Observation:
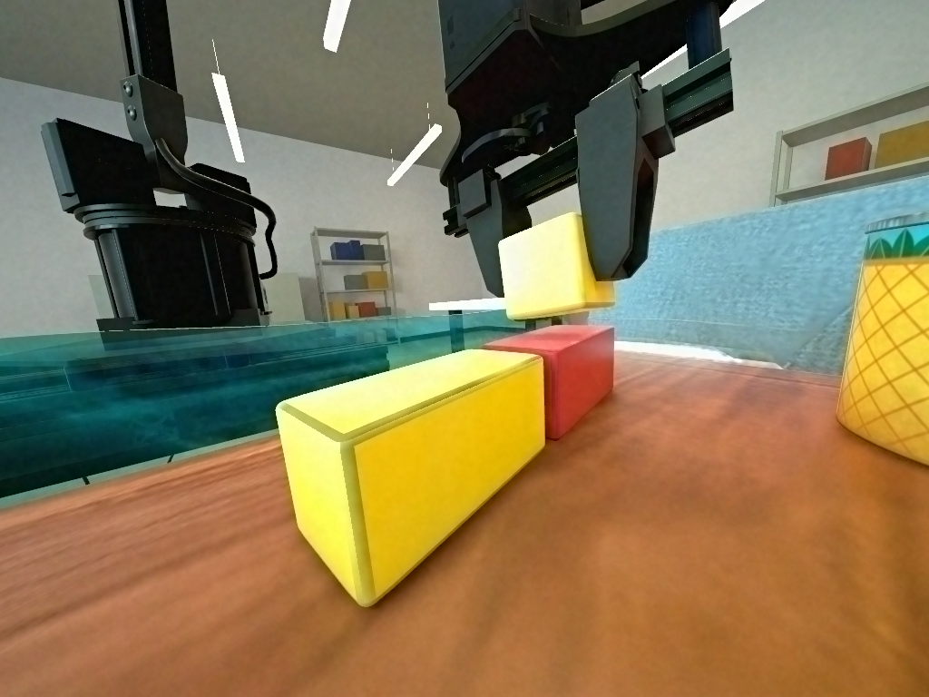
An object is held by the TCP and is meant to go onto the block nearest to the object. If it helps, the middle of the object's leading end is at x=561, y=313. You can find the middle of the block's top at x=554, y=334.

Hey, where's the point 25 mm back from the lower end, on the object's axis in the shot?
x=553, y=245

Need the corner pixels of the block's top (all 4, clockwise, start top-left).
x=477, y=344, x=553, y=324, x=616, y=325, x=556, y=350

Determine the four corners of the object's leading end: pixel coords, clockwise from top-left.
x=504, y=320, x=585, y=308, x=617, y=306, x=545, y=317

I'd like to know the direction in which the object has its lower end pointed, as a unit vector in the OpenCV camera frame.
[0.12, 0.99, 0.04]

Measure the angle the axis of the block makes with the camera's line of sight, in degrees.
81.9 degrees

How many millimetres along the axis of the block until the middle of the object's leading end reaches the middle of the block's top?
8.5 mm

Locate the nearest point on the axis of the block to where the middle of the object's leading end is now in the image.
x=554, y=312

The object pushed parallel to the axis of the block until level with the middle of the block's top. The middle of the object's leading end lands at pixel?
x=561, y=336

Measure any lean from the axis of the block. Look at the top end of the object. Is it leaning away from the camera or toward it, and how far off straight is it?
Away from the camera, 6.3 degrees

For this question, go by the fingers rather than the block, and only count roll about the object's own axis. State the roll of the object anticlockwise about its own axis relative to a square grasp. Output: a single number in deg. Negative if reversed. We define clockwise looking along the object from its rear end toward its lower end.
-1.3

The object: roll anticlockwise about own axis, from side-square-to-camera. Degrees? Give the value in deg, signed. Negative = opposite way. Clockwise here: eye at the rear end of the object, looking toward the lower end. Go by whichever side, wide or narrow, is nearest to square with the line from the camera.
-26.2

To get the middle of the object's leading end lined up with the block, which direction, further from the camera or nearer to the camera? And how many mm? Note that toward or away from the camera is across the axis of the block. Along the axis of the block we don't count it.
Can't tell exactly from this view: somewhere between 2.0 mm nearer and 10.0 mm further. A closer look or another angle would help.

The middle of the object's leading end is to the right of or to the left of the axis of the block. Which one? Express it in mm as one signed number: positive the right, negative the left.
2.5

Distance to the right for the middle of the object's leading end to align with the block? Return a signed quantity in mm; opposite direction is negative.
-2.5

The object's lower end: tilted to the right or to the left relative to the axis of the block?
right

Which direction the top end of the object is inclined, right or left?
It is inclined to the left.

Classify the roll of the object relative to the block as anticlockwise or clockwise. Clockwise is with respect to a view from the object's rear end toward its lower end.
clockwise

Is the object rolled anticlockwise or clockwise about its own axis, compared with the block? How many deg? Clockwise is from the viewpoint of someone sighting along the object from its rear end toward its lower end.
clockwise, 2.8 degrees
